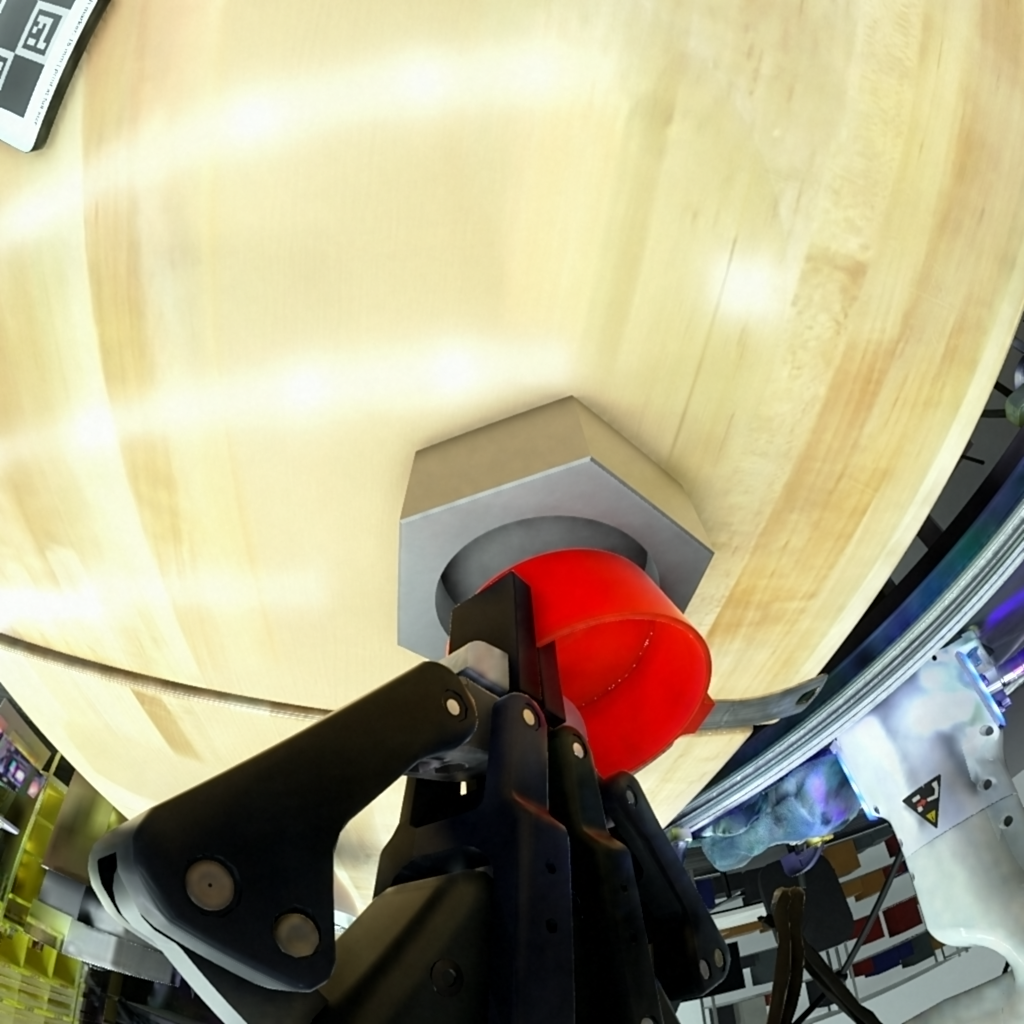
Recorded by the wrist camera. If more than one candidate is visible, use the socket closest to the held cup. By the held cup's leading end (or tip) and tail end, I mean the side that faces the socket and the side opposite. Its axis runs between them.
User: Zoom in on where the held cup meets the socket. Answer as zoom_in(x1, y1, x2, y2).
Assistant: zoom_in(350, 490, 740, 880)
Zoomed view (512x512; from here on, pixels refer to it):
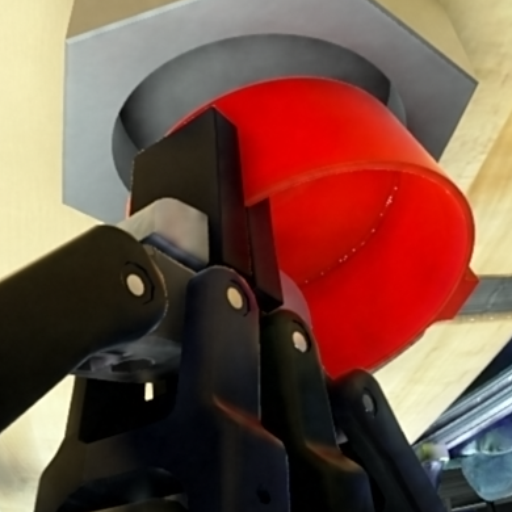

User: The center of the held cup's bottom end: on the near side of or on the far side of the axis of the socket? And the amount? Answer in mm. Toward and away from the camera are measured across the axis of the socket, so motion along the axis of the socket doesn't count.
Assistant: Far side, 6.8 mm

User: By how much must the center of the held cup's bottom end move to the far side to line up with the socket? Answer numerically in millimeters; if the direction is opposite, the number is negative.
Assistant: -6.8

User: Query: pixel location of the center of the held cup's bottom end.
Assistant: (270, 197)

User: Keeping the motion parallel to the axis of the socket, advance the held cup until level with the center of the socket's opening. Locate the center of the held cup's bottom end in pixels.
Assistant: (267, 169)

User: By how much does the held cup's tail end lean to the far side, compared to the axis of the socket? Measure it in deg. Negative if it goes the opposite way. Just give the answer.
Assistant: -8.0

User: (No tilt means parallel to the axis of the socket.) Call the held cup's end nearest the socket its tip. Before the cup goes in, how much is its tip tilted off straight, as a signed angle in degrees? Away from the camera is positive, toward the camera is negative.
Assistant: +8.0°

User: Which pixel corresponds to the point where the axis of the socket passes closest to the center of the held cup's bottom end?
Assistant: (263, 180)

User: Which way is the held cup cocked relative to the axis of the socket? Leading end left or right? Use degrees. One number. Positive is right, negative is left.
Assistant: -13.2

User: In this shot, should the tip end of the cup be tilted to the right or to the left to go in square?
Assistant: It should be tilted to the right.

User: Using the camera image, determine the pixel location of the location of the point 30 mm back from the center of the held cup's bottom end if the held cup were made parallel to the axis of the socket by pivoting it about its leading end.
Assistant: (281, 303)

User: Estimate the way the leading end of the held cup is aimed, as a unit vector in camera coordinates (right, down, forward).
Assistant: [-0.24, -0.44, 0.86]

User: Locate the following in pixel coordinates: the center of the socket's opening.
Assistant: (260, 152)

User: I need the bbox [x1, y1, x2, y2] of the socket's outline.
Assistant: [111, 34, 406, 239]
